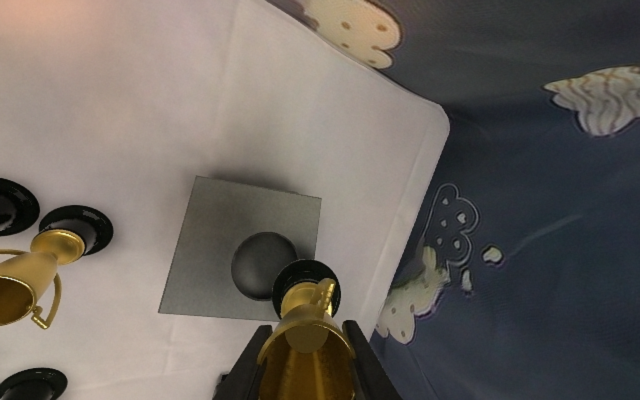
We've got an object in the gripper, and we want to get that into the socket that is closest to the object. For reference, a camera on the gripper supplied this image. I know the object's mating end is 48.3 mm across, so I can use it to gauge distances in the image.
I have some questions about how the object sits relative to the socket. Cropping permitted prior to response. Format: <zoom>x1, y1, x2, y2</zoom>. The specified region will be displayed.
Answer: <zoom>150, 100, 450, 400</zoom>
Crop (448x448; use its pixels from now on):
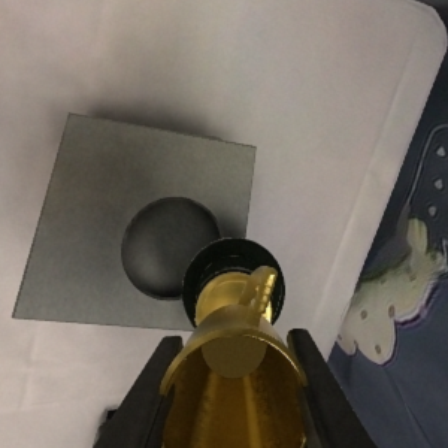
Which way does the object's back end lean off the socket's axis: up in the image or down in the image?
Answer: Down
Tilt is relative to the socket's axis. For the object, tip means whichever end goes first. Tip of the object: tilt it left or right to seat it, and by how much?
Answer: Left by 10°
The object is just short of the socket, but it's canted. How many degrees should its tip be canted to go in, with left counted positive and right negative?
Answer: +10°
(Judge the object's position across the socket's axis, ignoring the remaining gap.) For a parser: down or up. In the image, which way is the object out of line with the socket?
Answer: down
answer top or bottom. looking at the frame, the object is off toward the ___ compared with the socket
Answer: bottom
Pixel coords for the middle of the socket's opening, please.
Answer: (174, 246)
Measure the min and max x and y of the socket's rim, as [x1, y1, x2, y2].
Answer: [120, 196, 223, 300]
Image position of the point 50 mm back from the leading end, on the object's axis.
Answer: (234, 329)
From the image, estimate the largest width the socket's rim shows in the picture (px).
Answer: 107 px
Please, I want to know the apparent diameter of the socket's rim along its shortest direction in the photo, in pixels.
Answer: 100 px
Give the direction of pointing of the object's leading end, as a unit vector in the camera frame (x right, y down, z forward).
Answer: [-0.06, 0.14, 0.99]
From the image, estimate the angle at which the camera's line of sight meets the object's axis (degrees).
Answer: 14°
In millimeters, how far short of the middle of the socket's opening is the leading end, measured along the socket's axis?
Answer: Can't tell exactly when looking along the axis: about 11 to 32 mm. A side view would settle it.
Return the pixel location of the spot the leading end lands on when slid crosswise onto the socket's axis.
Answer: (175, 248)
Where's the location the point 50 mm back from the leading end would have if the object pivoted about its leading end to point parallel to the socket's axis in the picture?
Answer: (260, 311)
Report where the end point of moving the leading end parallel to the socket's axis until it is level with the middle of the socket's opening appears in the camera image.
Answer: (226, 284)
